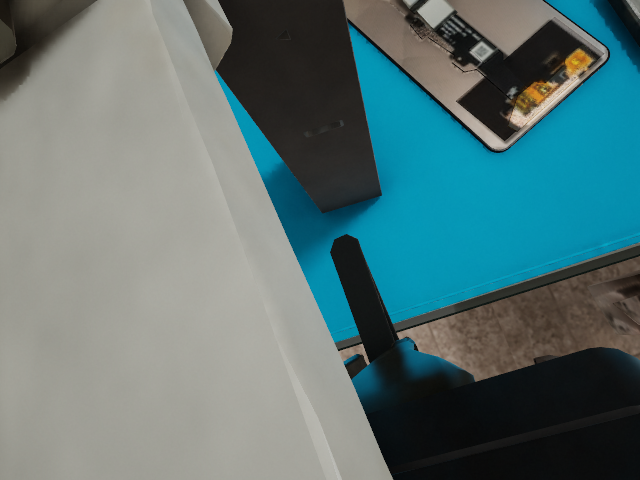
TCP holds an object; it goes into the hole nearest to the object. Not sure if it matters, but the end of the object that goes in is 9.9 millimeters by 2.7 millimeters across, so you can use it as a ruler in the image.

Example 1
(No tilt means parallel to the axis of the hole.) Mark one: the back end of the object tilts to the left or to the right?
right
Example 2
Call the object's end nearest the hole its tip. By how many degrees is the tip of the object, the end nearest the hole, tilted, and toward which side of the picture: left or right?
6° to the left
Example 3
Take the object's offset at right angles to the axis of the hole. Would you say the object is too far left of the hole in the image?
Yes
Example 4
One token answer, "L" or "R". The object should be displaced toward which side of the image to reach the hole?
R
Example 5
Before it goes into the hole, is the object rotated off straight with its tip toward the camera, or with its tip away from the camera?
It's rotated with its tip toward the camera.
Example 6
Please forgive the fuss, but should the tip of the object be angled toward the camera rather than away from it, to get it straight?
No
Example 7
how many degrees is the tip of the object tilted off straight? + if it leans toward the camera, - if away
+6°
